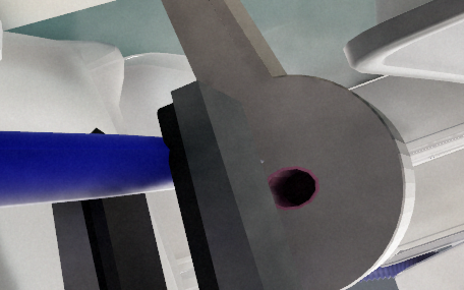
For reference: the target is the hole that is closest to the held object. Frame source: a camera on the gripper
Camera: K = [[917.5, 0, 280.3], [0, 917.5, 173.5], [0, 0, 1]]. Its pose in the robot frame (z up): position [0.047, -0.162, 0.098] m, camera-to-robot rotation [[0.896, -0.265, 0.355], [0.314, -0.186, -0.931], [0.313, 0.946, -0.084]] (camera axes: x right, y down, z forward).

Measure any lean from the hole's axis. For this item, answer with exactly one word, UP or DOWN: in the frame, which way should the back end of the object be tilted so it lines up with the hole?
UP
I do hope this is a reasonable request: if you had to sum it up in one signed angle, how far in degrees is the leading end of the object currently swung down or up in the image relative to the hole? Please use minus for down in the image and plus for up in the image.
+2°
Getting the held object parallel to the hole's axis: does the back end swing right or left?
Right
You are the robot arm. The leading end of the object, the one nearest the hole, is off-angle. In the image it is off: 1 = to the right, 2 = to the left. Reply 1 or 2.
1
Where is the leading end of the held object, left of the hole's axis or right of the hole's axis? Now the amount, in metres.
Right, 0.0002 m
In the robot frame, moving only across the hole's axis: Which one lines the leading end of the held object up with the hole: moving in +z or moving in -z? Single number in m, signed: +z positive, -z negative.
0.0046
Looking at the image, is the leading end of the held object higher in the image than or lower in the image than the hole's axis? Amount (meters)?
Higher, 0.0049 m
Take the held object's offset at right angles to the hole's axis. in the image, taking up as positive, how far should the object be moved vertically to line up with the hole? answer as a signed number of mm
-4.9 mm
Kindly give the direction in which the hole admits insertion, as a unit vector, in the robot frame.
[0.54, -0.84, 0.00]
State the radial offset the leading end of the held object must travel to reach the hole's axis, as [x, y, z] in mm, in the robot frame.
[-1.5, -0.9, 4.6]
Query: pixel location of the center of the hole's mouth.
(290, 188)
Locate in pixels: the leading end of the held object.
(262, 161)
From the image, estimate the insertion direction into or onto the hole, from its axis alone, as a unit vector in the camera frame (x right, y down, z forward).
[0.22, 0.01, 0.97]
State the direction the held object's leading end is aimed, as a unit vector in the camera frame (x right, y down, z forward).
[0.33, -0.03, 0.94]
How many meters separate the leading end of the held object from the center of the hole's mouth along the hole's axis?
Can't tell exactly from nearly end-on: about 0.0220 to 0.0420 m. A side view would help.
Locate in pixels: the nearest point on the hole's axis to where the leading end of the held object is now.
(261, 188)
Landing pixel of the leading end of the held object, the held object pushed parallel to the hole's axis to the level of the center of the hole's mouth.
(291, 164)
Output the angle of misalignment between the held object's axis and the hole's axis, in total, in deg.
7 deg
